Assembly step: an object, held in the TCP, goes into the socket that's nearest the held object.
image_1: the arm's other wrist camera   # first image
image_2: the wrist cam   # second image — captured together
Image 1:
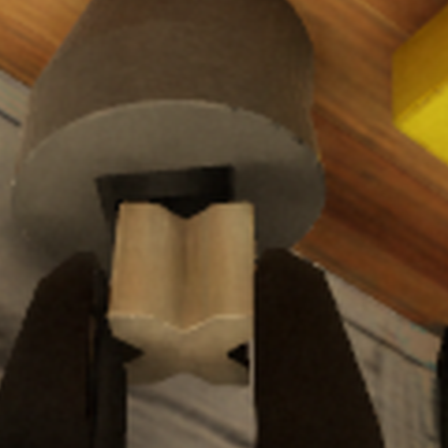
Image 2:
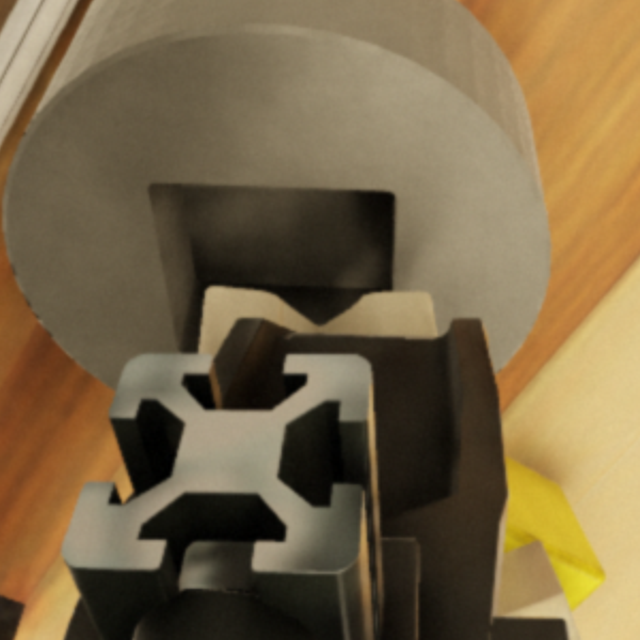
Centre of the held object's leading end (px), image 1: [185, 241]
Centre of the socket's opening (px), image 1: [169, 211]
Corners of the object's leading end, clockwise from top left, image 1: [119, 199], [252, 201], [244, 278], [127, 277]
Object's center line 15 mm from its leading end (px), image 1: [184, 306]
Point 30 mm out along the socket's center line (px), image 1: [174, 341]
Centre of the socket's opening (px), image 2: [279, 280]
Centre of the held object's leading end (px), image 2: [316, 368]
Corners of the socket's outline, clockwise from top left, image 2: [146, 182], [399, 191], [389, 362], [177, 354]
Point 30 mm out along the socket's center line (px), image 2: [250, 479]
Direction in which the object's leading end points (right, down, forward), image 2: [-0.06, -0.67, 0.74]
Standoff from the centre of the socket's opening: 0.012 m
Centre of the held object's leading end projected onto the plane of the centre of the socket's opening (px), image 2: [322, 301]
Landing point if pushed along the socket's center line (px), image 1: [183, 195]
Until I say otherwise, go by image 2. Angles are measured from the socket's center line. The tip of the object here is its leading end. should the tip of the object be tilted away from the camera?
no
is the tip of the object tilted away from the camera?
yes
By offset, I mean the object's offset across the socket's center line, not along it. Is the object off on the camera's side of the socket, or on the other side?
the other side
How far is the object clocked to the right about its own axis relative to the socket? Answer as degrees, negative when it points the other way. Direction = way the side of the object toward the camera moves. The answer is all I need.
3
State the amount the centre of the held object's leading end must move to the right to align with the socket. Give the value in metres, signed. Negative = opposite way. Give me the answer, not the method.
-0.006
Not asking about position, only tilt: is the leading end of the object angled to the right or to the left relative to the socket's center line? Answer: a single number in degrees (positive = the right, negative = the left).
-5
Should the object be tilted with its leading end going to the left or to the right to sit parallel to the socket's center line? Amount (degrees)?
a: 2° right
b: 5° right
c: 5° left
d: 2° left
b
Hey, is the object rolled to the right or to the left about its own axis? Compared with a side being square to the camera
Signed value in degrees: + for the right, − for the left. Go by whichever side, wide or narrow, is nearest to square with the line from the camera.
4
